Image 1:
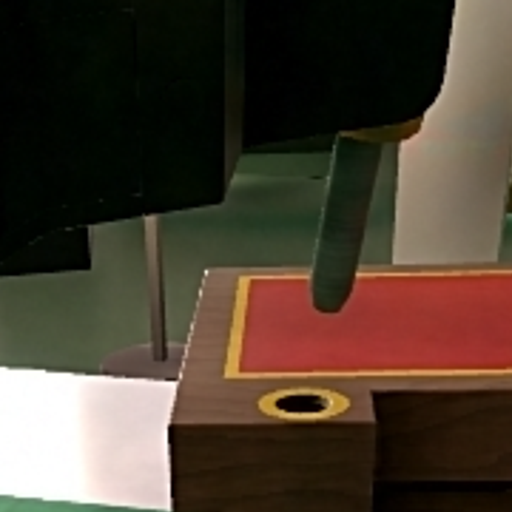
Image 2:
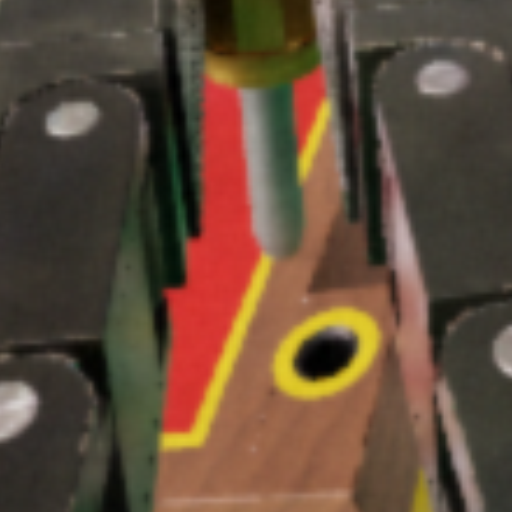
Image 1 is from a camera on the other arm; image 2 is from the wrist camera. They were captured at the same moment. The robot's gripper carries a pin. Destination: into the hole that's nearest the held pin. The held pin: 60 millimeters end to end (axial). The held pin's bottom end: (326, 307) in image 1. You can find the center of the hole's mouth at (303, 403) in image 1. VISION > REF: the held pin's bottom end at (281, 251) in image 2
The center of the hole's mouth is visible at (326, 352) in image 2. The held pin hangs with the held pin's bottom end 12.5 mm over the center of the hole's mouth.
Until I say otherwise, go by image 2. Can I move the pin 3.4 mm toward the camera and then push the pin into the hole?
No. Tilt the pin's top 16° left, pivoting on its lower end. Then make that move, and slide it straight in.
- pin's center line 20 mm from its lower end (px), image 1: (357, 153)
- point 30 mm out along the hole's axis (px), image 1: (308, 165)
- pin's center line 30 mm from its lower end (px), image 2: (259, 10)
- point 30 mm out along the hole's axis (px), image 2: (232, 142)
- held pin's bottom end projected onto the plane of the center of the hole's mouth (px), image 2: (318, 333)
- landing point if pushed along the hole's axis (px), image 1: (323, 399)
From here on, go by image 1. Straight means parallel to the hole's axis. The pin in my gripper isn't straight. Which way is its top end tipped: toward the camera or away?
Toward the camera.
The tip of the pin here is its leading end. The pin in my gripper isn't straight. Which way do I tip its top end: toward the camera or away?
Away from the camera.
